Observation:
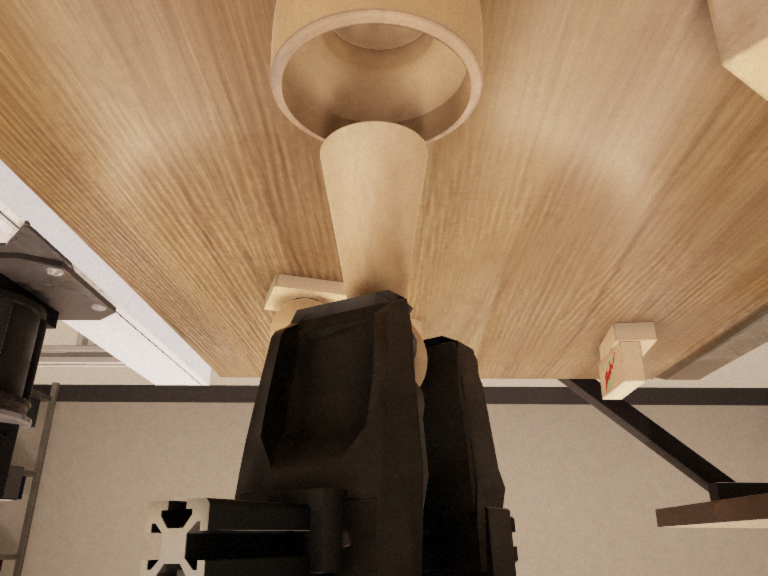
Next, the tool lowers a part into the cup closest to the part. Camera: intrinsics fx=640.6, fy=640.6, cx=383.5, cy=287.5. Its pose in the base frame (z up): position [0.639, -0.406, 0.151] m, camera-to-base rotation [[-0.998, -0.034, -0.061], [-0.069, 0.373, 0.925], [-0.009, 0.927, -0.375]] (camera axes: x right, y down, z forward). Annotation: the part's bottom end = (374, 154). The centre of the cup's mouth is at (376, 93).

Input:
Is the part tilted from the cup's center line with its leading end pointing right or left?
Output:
left
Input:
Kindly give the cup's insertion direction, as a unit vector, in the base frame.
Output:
[0.00, 0.00, -1.00]
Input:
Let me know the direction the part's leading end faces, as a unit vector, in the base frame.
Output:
[0.03, 0.02, -1.00]
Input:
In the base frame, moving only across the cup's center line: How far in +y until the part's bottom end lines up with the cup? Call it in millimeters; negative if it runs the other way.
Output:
-8.2
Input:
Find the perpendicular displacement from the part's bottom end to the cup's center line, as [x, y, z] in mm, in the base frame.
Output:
[0.1, -8.2, 0.0]
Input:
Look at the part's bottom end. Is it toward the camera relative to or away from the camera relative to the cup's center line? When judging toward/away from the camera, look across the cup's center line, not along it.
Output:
away
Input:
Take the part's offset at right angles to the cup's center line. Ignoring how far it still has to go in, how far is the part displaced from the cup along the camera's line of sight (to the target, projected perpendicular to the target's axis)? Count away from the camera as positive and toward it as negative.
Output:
+8.2 mm
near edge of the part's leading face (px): (374, 119)
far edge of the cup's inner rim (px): (375, 147)
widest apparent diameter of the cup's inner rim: 190 px
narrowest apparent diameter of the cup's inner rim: 125 px
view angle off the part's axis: 55.2°
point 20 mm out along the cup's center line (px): (375, 169)
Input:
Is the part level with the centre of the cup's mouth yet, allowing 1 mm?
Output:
no
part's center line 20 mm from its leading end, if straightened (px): (372, 231)
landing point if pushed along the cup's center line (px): (374, 116)
